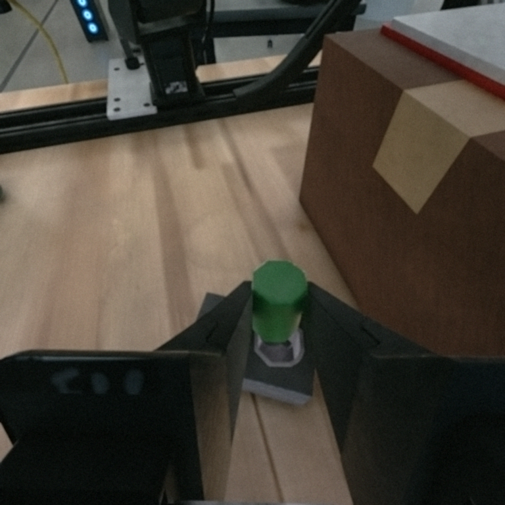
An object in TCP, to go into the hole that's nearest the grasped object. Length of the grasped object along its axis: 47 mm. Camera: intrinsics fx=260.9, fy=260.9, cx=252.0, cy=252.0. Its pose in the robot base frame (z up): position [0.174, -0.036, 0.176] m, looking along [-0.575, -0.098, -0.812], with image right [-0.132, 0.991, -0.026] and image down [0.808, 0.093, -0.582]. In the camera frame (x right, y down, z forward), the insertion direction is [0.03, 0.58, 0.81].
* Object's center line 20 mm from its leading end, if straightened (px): (274, 319)
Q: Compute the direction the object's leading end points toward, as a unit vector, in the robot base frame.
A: [0.10, -0.01, -0.99]
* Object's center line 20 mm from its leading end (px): (275, 315)
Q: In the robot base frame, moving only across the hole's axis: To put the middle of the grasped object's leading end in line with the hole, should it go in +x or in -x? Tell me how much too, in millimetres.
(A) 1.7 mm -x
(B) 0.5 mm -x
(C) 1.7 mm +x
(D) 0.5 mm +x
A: C
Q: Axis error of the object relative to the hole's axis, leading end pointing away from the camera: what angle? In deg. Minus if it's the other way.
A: -6
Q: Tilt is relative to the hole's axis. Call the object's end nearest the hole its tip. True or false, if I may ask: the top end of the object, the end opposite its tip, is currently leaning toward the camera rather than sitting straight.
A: False
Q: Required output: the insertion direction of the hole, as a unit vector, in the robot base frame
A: [0.00, 0.00, -1.00]
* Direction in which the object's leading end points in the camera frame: [0.00, 0.66, 0.75]
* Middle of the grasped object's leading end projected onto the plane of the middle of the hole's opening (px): (272, 336)
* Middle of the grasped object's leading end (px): (272, 334)
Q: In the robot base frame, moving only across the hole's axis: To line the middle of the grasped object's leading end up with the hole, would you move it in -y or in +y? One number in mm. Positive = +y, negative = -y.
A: +3.4
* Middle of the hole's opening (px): (278, 340)
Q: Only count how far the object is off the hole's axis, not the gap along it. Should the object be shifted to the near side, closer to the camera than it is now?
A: Yes
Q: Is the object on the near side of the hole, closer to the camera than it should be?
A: No
